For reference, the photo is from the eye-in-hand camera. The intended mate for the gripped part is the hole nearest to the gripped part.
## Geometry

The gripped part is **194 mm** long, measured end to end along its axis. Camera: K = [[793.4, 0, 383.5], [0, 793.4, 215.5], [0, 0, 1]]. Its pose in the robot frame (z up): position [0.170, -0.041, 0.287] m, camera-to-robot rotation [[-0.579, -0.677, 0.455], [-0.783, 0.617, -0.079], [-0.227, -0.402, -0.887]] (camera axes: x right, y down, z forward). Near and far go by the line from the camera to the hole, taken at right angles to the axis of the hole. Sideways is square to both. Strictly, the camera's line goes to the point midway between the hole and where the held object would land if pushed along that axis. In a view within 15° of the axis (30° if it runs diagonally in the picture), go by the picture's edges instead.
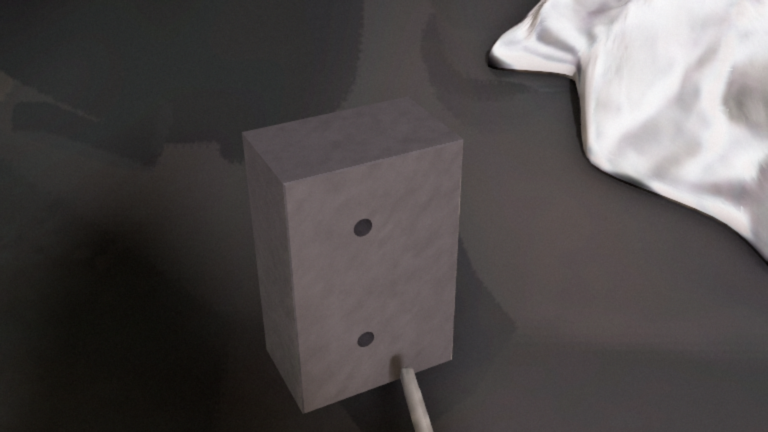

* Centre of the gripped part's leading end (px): (405, 369)
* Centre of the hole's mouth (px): (365, 339)
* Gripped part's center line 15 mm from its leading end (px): (416, 406)
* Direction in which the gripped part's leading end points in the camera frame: [-0.18, -0.51, 0.84]
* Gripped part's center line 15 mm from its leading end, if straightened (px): (431, 403)
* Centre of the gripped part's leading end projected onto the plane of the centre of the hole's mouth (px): (377, 333)
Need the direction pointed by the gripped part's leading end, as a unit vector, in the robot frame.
[0.83, -0.24, -0.50]
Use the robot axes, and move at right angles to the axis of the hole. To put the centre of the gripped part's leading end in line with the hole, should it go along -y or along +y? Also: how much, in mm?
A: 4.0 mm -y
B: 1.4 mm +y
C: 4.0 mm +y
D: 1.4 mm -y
C
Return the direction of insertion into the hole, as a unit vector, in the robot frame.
[0.93, 0.00, -0.38]
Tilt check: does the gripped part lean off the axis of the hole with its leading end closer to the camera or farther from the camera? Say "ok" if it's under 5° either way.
Farther
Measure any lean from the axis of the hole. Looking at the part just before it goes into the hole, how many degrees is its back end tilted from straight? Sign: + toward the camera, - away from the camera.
+8°
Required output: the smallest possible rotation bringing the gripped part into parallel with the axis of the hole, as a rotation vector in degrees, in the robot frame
[5, -9, 13]
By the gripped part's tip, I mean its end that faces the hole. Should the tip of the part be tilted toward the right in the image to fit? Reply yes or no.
no
